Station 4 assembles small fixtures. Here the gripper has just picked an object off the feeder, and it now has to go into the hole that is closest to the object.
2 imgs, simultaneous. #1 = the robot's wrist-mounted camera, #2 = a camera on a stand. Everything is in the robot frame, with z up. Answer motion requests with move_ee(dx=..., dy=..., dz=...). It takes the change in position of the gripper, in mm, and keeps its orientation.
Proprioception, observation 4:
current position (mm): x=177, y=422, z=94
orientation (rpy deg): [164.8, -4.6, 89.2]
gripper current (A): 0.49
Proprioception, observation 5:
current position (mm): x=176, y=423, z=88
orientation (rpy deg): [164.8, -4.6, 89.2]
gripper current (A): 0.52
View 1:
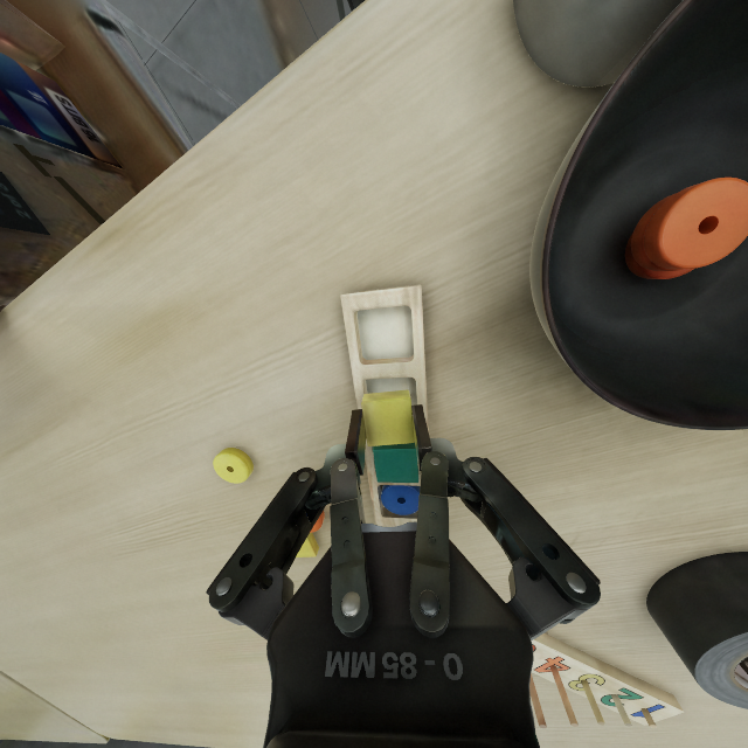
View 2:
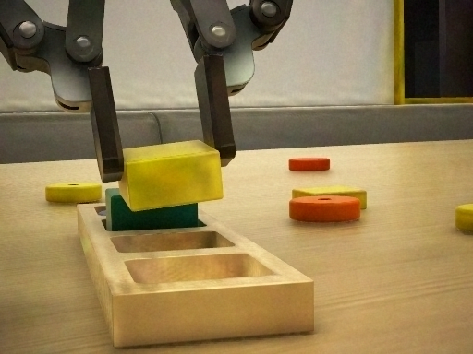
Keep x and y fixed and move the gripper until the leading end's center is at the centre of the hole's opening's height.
move_ee(dx=0, dy=0, dz=-15)

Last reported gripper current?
0.52 A
